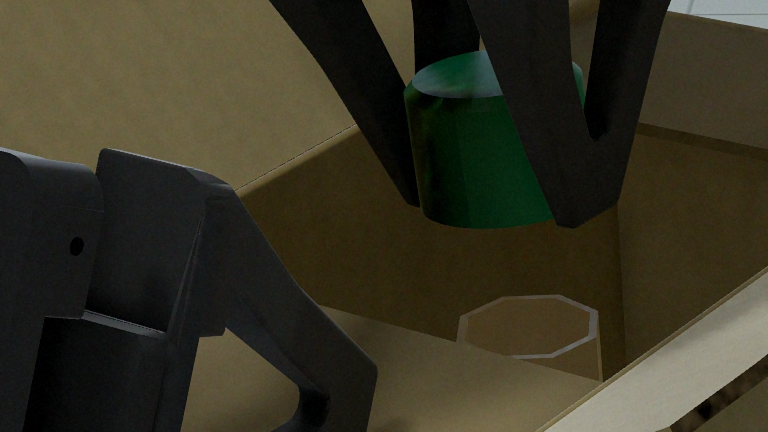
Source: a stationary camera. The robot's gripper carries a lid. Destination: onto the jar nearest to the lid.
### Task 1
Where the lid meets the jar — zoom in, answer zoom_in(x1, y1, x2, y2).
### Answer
zoom_in(350, 0, 760, 410)
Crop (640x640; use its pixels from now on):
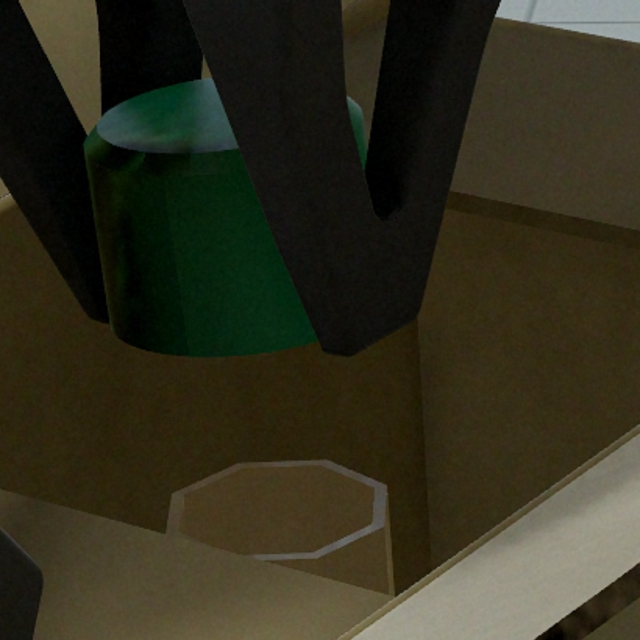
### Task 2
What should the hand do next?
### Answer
Swing the lid's back end 3° right and 5° closer to the camera, pivoting on its bottom. Shift the lid 1.6 mm right. Then guide it straight on.
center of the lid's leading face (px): x=248, y=307
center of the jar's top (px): x=276, y=508
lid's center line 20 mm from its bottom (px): x=226, y=138
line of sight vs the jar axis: 64°
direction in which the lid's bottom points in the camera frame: [0.13, 0.94, 0.33]
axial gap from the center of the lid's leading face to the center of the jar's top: 25.8 mm
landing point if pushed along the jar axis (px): x=262, y=513
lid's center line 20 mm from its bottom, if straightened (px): x=236, y=142
